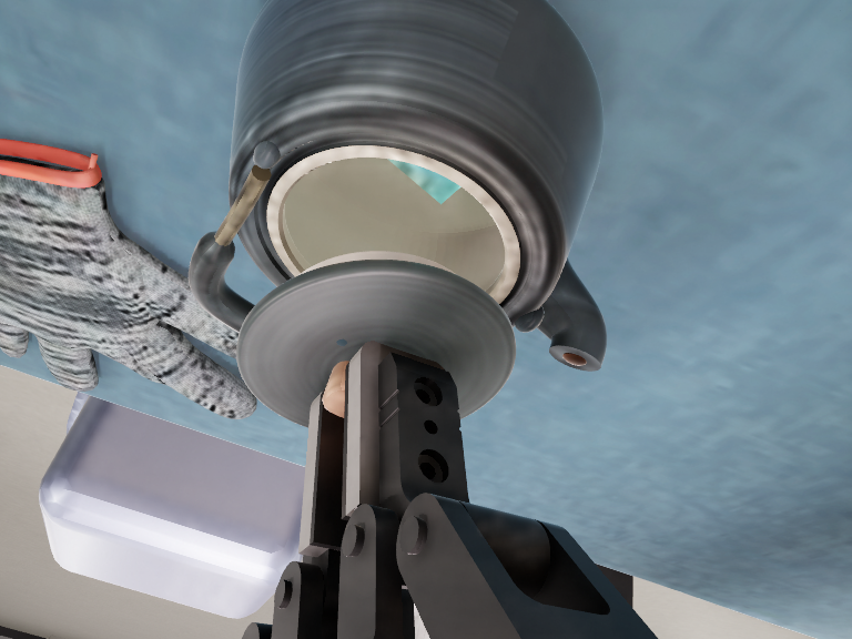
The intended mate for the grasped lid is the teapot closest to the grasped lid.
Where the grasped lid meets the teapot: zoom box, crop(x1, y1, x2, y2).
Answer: crop(210, 120, 580, 490)
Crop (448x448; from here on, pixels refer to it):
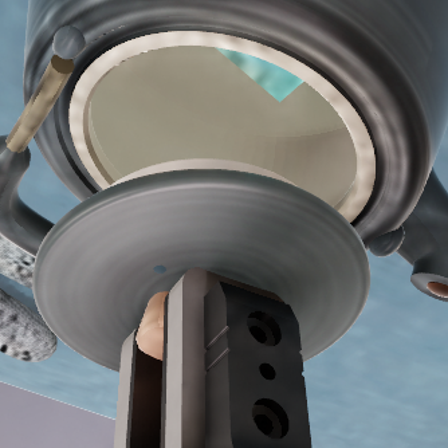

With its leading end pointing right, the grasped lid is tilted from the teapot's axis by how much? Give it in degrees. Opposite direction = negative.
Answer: -13.0

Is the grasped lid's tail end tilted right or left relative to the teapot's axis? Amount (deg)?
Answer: right, 13.0°

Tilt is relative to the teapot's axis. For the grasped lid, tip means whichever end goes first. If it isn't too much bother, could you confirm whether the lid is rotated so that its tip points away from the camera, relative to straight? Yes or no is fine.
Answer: Yes

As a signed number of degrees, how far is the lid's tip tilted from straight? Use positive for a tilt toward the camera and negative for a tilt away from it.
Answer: -6.3°

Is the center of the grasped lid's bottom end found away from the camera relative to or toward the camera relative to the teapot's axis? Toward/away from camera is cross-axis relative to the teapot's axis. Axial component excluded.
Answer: away

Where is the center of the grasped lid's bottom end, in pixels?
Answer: (203, 247)

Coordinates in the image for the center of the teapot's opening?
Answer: (219, 158)

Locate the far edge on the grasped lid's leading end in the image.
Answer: (184, 318)

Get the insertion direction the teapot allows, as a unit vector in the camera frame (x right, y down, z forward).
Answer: [0.19, -0.78, 0.60]

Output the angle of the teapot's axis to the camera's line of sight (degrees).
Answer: 48.7°

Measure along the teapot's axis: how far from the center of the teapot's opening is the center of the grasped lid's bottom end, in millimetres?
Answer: 13 mm

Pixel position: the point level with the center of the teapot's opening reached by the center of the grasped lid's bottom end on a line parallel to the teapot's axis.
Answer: (218, 197)
